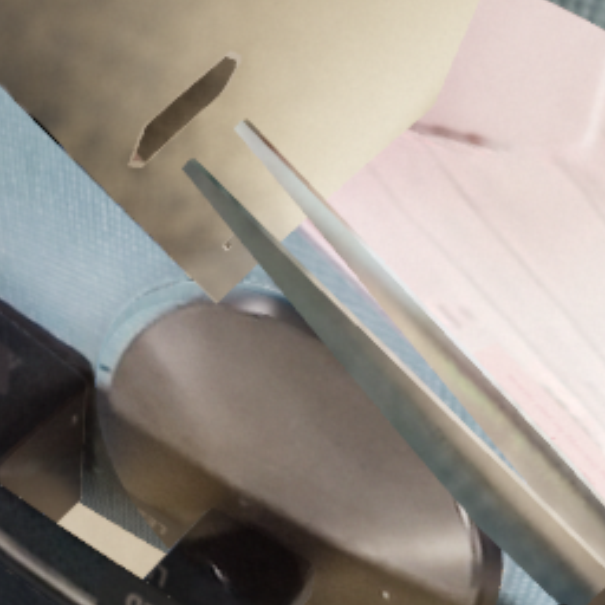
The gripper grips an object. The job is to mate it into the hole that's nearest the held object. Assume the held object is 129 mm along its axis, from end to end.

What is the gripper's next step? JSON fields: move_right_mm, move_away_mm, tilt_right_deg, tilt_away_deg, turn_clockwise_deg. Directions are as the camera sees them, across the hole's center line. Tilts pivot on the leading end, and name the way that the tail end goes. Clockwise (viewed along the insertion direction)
{"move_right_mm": 0.2, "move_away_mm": -0.3, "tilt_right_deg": 2, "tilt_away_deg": 3, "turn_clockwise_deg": 0}
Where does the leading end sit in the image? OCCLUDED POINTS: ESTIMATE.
(213, 142)
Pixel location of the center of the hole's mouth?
(183, 109)
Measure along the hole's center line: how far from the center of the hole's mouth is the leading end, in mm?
5.3 mm
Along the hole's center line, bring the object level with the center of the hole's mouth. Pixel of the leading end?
(183, 111)
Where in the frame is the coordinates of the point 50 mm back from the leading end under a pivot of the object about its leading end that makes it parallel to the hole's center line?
(522, 459)
